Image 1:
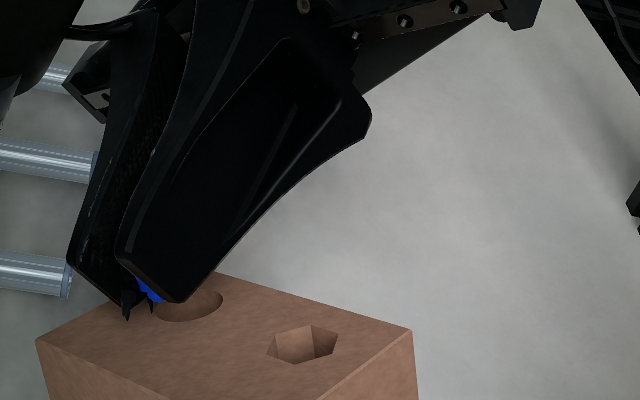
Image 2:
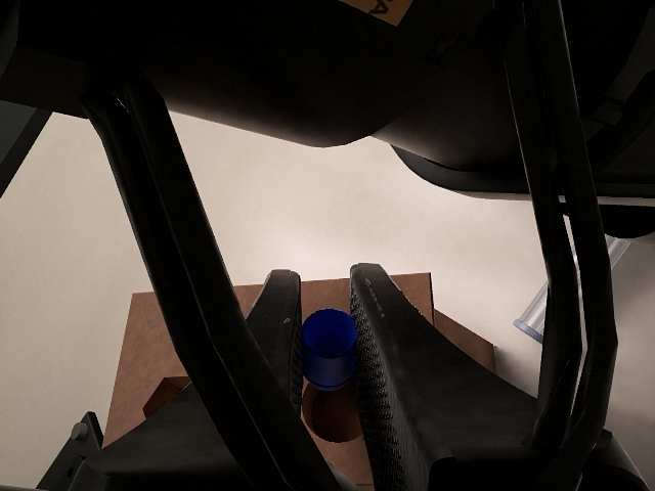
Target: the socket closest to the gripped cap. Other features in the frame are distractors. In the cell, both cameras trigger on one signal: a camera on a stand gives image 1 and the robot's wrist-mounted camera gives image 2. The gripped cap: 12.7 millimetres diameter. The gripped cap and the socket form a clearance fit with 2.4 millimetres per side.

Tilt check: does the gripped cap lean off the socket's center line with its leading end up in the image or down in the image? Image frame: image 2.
down
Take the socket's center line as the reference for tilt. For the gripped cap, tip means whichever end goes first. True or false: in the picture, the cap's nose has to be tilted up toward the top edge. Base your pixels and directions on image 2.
True
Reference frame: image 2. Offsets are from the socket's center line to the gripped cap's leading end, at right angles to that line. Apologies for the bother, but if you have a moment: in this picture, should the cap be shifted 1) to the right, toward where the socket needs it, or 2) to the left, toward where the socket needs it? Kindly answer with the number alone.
1
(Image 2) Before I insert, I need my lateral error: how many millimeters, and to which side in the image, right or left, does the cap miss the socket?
1.2 mm, left
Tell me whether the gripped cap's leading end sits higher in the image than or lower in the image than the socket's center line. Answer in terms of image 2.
higher
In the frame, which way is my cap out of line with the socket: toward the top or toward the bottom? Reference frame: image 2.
top
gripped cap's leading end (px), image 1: (171, 291)
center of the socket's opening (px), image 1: (188, 305)
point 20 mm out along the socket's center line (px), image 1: (174, 233)
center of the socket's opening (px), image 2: (339, 402)
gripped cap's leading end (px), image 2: (328, 370)
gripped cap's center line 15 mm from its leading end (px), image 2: (329, 335)
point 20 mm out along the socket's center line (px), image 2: (321, 376)
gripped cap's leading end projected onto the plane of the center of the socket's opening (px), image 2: (334, 379)
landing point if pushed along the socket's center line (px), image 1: (175, 315)
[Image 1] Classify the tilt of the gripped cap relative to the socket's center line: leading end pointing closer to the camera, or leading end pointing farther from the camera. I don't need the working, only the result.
closer
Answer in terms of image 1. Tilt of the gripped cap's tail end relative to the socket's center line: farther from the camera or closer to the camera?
farther
